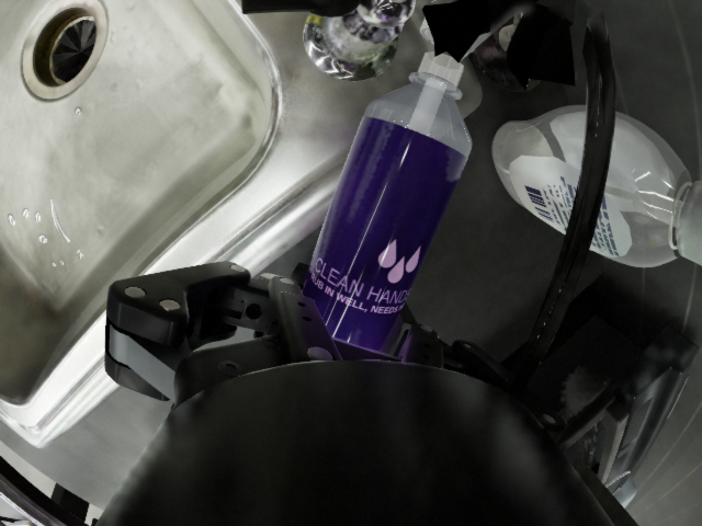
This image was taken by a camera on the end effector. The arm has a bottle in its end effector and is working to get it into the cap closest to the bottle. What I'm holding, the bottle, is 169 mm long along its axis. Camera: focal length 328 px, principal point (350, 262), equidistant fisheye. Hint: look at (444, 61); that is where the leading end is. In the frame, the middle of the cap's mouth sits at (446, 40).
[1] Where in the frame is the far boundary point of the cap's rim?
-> (444, 47)
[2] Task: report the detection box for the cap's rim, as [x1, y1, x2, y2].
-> [424, 28, 468, 51]
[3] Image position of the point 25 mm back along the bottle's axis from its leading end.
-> (425, 111)
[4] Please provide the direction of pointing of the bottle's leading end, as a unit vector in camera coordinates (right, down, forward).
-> [0.35, -0.88, -0.32]
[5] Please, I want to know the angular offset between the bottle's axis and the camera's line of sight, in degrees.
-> 70
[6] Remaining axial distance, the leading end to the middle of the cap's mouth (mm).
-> 9.5 mm
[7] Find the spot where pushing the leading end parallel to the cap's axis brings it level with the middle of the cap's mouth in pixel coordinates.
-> (451, 43)
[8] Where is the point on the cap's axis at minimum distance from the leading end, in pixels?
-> (440, 58)
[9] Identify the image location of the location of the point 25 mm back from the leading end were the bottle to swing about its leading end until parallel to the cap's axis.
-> (425, 111)
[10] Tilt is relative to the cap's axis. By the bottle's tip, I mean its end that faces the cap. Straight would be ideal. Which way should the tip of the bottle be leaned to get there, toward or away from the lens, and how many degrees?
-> Toward the lens, 2°
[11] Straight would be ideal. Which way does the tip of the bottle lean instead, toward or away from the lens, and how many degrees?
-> Away from the lens, 2°
